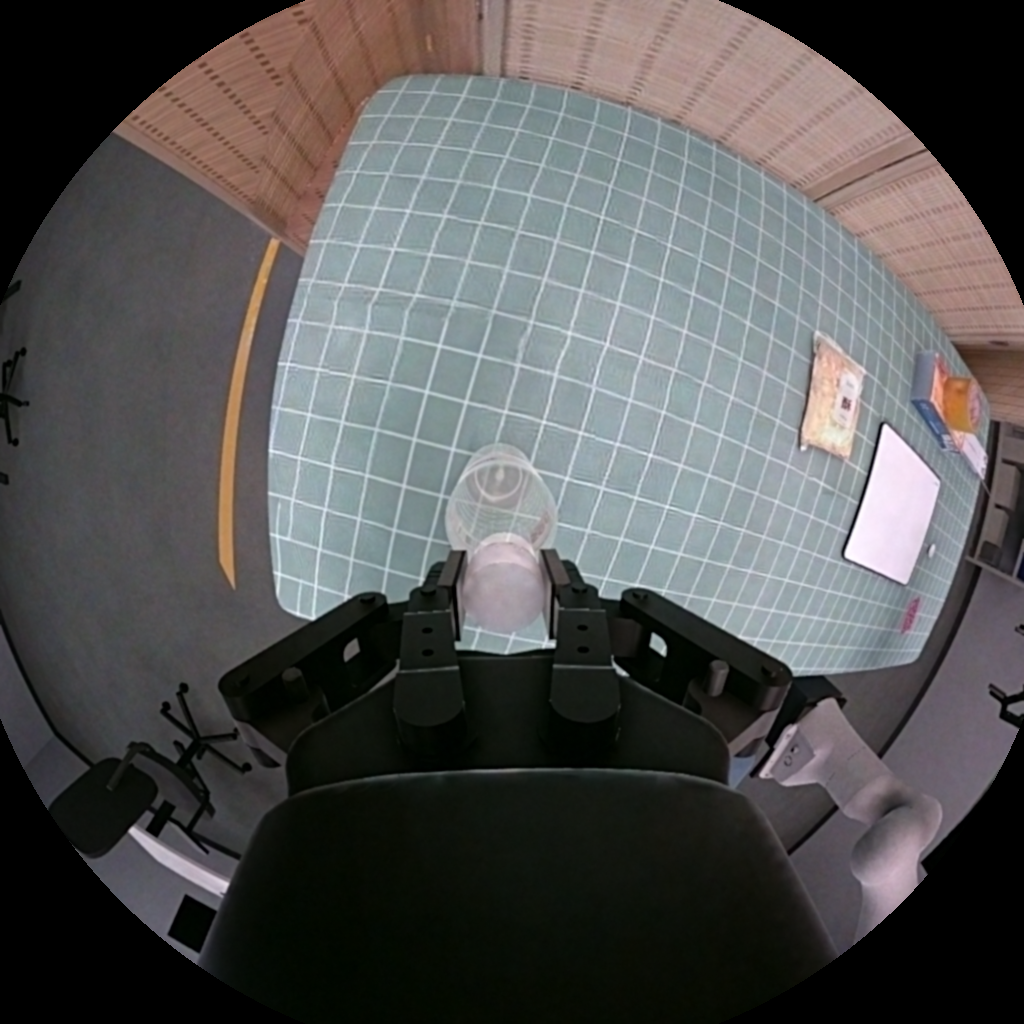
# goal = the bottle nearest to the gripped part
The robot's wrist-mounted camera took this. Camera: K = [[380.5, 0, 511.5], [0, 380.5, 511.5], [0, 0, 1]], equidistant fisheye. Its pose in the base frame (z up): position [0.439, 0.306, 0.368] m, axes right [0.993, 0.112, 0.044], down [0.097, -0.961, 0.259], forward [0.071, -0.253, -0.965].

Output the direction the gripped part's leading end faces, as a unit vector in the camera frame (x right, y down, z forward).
[-0.03, -0.26, 0.96]

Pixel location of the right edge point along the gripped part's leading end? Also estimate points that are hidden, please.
[540, 574]

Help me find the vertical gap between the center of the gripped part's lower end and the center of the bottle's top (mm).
3.7 mm

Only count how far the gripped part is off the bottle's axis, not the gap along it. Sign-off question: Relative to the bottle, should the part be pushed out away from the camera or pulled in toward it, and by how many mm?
In toward the camera, 4.9 mm

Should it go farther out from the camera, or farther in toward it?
Farther in toward the camera, 4.9 mm.

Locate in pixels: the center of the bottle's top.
[504, 561]

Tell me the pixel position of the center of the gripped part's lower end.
[503, 576]

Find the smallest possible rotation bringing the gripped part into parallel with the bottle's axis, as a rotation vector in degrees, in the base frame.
[0, 1, 0]

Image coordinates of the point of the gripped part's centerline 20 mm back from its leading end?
[503, 598]

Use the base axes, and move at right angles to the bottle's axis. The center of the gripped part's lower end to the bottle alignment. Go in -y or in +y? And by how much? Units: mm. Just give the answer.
+y, 5.0 mm

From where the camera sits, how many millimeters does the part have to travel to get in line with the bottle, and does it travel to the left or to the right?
0.8 mm, to the right

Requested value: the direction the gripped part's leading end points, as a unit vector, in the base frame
[0.01, 0.00, -1.00]

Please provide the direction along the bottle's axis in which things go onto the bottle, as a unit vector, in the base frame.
[0.00, 0.00, -1.00]

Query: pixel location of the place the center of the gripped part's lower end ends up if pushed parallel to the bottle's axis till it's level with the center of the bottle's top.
[503, 572]
